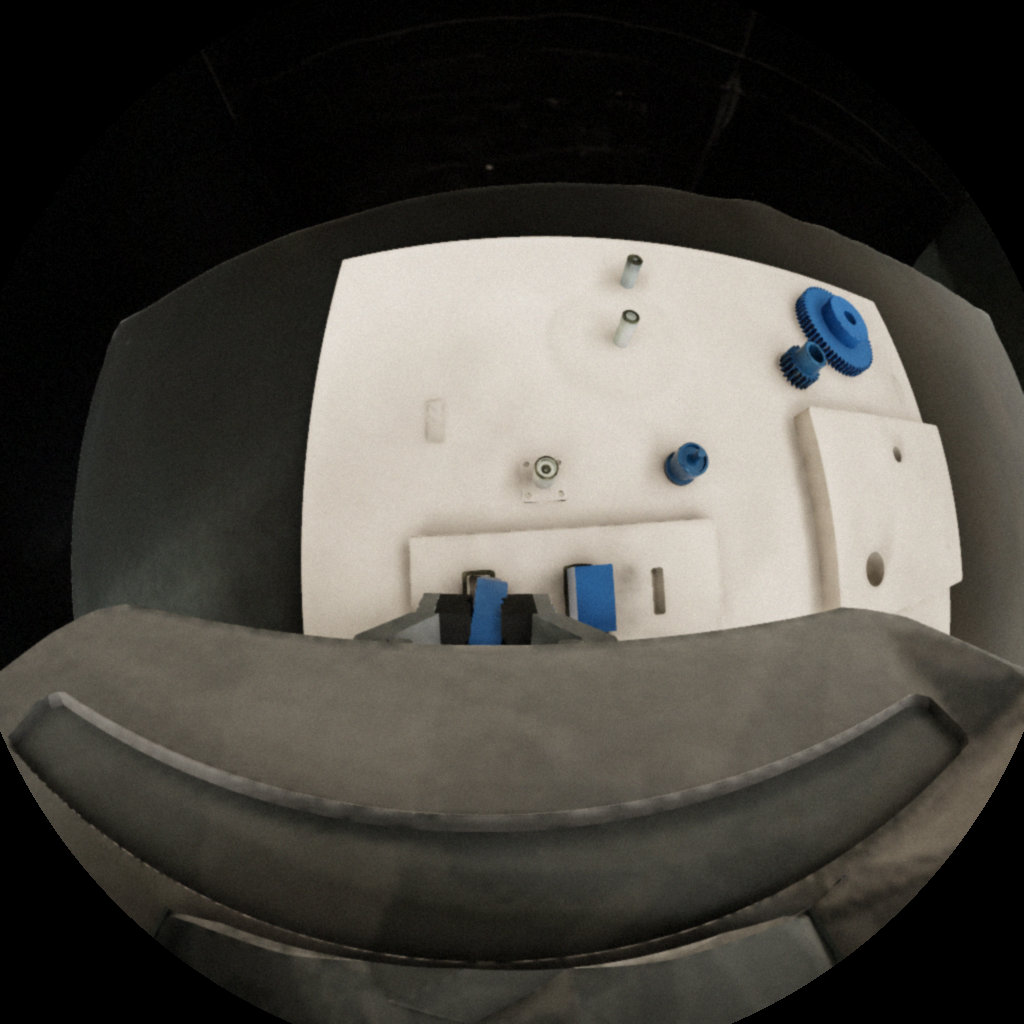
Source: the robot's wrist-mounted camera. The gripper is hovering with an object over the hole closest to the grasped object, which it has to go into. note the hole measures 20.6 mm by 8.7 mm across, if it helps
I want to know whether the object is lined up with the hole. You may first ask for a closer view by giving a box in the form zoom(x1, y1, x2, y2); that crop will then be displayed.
zoom(420, 540, 550, 670)
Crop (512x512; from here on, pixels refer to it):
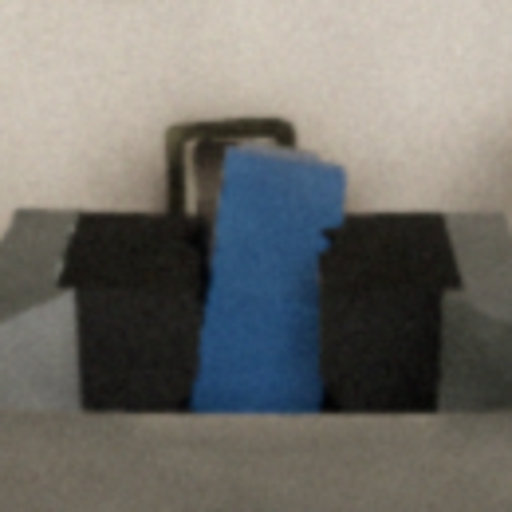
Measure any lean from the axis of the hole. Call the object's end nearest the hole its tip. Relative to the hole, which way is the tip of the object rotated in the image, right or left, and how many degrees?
Left, 4 degrees
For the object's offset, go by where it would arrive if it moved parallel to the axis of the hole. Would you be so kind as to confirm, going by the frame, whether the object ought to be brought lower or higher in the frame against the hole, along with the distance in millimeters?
Lower, 0.6 mm
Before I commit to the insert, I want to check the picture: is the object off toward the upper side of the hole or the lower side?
It's off toward the upper side in the picture.
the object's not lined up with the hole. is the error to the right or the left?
to the right
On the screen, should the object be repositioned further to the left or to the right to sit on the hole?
It should be repositioned further to the left.
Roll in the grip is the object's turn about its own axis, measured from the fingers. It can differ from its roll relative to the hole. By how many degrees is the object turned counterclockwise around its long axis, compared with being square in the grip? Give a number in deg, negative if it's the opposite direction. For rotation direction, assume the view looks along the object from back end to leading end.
-9
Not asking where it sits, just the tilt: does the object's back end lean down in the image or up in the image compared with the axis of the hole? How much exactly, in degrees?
Down, 14°
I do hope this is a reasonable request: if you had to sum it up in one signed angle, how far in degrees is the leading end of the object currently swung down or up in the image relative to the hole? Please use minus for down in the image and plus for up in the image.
+14°
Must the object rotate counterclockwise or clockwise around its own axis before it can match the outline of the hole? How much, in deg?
Counterclockwise, 13°
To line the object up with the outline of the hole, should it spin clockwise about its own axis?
No
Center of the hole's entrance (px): (235, 253)
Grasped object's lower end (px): (264, 249)
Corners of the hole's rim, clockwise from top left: (181, 140), (278, 135), (291, 365), (193, 369)
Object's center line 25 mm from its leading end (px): (262, 354)
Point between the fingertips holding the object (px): (261, 292)
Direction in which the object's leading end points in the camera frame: [-0.06, -0.07, 1.00]
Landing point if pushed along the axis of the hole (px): (267, 246)
